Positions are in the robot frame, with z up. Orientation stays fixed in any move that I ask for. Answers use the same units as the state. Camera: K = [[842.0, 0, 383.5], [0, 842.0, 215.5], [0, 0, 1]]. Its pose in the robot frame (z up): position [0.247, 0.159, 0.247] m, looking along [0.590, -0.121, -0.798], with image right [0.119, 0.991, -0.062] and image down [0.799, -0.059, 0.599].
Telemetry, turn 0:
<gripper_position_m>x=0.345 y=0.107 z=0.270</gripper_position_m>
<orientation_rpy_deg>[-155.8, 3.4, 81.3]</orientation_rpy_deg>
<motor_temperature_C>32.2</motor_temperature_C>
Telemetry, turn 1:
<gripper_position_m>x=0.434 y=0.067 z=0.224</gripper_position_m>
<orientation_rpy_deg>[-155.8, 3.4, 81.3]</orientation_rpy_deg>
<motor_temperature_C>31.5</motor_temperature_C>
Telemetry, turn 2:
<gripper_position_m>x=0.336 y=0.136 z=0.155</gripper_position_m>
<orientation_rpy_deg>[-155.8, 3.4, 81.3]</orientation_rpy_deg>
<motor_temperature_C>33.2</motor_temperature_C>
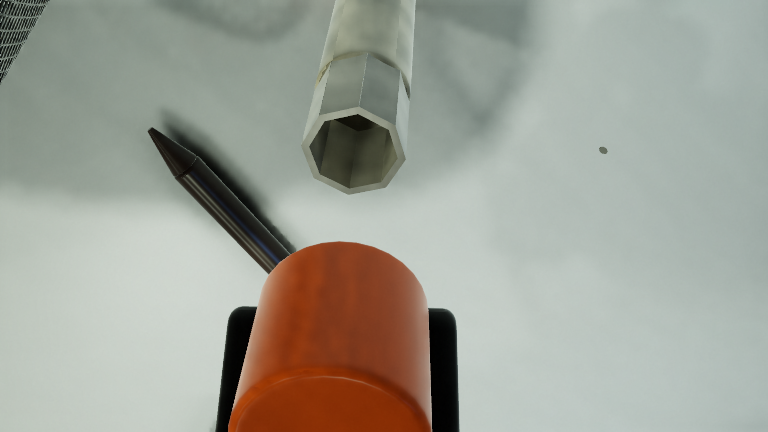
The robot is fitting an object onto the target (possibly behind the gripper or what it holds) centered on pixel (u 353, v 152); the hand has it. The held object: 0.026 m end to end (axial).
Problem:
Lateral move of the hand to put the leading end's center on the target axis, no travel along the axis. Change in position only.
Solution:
x=-0.001 y=-0.002 z=0.000
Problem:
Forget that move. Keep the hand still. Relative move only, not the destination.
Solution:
x=0.000 y=0.000 z=0.000
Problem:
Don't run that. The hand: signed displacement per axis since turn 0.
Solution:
x=-0.009 y=0.029 z=-0.115
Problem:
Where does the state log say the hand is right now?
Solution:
x=0.336 y=0.136 z=0.155
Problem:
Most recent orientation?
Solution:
[-155.8, 3.4, 81.3]
